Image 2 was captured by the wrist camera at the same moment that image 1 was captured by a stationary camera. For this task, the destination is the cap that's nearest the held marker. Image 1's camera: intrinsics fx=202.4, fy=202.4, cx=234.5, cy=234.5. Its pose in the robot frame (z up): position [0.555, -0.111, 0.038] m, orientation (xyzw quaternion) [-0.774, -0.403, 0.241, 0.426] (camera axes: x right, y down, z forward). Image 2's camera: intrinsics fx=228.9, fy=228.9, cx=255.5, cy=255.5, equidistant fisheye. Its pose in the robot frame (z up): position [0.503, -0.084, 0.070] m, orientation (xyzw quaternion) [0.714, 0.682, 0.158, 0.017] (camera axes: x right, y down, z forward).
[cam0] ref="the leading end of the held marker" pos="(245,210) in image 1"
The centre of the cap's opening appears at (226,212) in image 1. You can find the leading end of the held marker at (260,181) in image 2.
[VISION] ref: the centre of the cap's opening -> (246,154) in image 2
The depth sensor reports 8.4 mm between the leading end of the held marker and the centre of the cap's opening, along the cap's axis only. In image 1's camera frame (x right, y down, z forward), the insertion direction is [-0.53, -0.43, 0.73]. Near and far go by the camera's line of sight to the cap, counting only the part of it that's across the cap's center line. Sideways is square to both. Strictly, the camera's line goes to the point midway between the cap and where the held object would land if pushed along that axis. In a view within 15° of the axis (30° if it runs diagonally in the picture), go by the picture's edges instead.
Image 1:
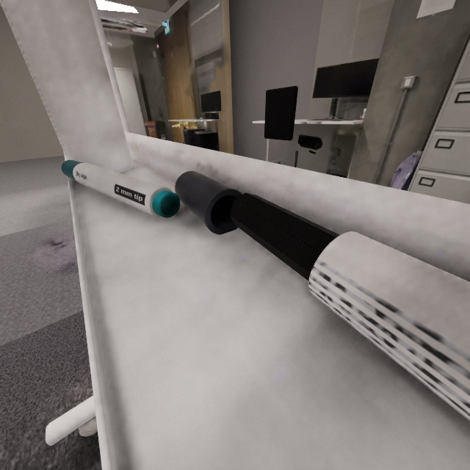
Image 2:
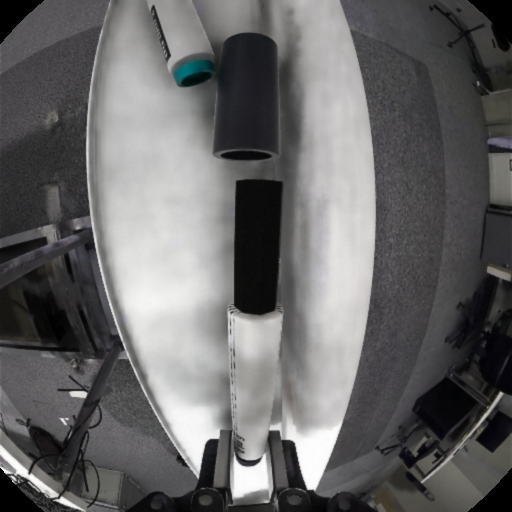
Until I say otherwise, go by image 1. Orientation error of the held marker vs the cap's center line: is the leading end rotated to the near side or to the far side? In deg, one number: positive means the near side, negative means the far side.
-0.9
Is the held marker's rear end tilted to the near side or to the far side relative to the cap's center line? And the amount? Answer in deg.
near side, 0.9°
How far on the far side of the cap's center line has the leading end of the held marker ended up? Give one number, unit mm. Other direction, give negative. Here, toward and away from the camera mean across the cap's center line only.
0.5
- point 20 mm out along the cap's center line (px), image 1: (256,233)
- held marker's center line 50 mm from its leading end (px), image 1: (385,296)
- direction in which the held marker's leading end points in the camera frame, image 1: [-0.51, -0.43, 0.74]
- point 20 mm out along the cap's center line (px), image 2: (245,220)
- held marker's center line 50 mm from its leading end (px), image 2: (254,337)
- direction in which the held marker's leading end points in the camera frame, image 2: [0.03, -0.97, -0.23]
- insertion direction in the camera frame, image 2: [0.02, -0.97, -0.24]
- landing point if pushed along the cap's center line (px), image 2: (260,153)
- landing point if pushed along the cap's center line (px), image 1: (234,203)
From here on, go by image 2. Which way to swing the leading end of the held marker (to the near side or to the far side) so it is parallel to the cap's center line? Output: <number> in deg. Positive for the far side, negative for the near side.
-0.5
